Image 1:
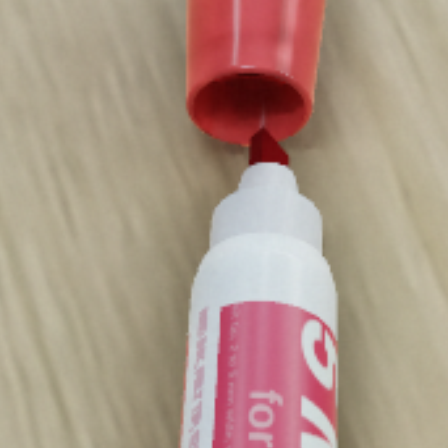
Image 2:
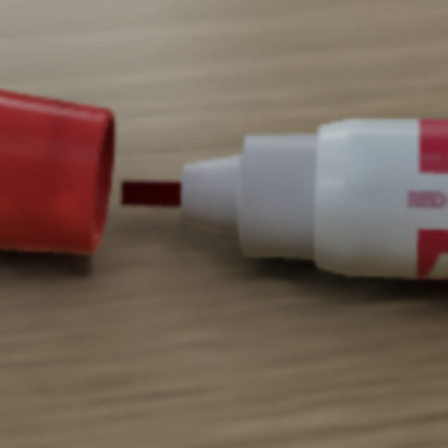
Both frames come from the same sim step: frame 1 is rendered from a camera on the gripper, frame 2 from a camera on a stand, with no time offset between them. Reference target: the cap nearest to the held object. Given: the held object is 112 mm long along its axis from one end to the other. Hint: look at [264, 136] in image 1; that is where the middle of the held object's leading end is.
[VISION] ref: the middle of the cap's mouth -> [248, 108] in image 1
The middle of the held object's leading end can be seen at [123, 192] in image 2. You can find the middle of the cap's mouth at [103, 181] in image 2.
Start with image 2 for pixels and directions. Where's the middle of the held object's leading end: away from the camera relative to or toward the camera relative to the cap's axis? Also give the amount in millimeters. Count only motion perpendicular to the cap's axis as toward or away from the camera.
Away, 3.4 mm
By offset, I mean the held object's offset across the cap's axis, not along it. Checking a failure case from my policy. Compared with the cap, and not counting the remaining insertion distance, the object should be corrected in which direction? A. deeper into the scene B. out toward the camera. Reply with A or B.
B
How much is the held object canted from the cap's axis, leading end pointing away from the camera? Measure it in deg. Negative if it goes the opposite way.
+3
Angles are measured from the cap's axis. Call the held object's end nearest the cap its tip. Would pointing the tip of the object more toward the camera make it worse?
No
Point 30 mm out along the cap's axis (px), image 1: [234, 326]
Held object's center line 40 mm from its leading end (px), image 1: [253, 412]
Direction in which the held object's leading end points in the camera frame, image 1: [0.05, -0.86, 0.51]
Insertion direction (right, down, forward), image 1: [0.06, -0.91, 0.42]
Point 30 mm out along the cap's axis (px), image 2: [393, 214]
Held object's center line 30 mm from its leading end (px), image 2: [409, 198]
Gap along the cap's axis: 1.8 mm
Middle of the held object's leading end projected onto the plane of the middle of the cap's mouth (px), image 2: [106, 191]
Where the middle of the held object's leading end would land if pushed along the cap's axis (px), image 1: [265, 124]
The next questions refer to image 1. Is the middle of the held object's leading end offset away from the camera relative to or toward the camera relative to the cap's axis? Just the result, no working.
Away
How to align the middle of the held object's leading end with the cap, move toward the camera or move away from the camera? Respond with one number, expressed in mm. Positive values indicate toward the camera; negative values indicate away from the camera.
+2.8
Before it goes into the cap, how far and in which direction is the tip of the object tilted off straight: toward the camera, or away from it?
6° away from the camera
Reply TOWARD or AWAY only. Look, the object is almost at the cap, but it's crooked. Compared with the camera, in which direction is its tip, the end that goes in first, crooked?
AWAY
